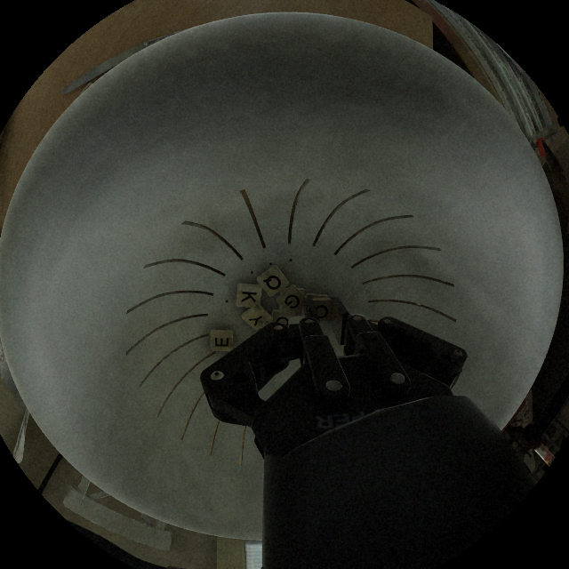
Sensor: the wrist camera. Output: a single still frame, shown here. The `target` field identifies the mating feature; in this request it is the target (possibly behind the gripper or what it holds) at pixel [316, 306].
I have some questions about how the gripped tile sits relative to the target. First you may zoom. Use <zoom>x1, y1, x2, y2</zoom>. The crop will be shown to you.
<zoom>270, 260, 370, 360</zoom>
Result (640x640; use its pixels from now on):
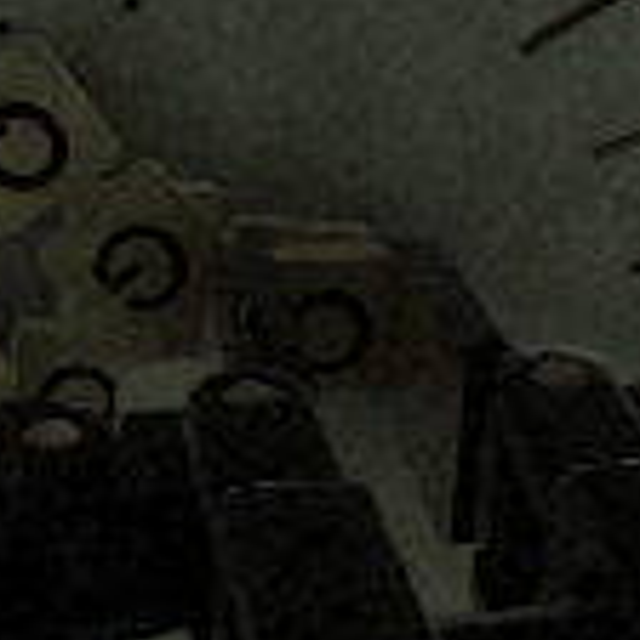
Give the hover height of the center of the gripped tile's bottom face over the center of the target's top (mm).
6.9 mm
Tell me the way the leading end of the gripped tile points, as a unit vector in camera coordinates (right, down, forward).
[-0.02, -0.33, 0.94]
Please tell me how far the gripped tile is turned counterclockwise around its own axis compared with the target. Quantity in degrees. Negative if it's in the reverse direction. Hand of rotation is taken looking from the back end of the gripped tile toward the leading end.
8
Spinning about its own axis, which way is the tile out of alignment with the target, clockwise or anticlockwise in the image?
It's out anticlockwise.
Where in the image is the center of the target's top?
(295, 298)
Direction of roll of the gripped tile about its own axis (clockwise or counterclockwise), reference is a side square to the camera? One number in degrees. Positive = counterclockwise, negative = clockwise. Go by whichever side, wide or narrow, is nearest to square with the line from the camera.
-22
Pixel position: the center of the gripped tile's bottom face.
(319, 313)
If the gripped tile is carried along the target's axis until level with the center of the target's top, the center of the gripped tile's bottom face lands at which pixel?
(306, 292)
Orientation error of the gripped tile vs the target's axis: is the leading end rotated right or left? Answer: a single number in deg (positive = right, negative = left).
4
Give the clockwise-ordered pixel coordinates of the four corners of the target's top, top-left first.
(235, 223), (378, 235), (351, 368), (212, 360)
